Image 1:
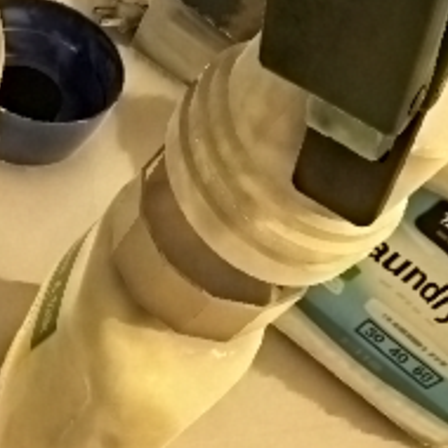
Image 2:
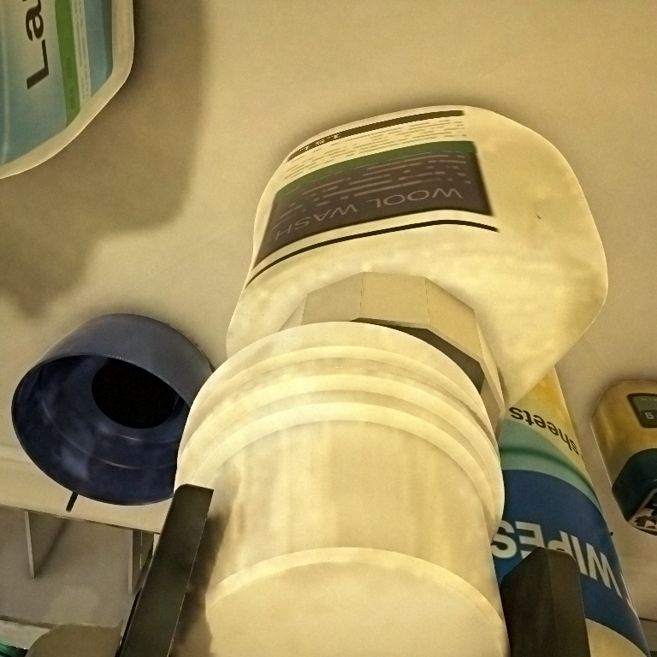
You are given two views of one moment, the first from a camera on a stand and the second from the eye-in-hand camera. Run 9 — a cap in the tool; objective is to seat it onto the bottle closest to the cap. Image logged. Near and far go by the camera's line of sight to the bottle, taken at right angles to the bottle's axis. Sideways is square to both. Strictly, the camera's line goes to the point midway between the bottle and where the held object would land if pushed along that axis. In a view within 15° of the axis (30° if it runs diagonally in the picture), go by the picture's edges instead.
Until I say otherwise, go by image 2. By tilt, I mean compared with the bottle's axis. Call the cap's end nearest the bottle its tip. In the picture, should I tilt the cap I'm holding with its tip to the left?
No

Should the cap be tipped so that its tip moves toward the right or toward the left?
Its tip should move toward the right.

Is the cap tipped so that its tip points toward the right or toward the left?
Its tip points toward the left.

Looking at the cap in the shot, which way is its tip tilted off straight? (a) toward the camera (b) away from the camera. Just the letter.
b

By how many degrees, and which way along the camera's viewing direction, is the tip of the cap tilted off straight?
3° away from the camera

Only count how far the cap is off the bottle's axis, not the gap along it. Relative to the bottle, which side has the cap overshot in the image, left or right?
Left

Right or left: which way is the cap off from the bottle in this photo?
It's off to the left.

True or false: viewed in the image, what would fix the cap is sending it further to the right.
True

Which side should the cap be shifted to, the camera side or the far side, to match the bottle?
The far side, 2.1 mm.

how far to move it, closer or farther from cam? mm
farther, 2.1 mm

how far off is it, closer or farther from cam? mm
closer, 2.1 mm
